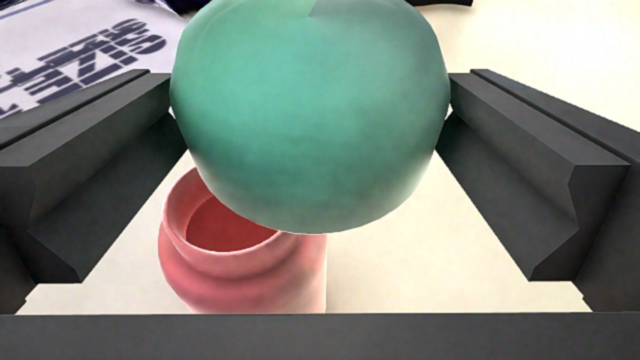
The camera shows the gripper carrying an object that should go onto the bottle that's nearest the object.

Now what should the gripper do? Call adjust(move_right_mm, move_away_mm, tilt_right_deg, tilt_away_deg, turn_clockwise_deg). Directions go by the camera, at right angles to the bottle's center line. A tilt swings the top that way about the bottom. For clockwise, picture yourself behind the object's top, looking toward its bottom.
adjust(-31.9, 11.0, 2, 7, 0)
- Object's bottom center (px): (311, 135)
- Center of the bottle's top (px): (232, 199)
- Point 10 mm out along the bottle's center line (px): (227, 183)
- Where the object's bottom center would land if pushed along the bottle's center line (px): (313, 205)
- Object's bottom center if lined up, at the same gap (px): (209, 128)
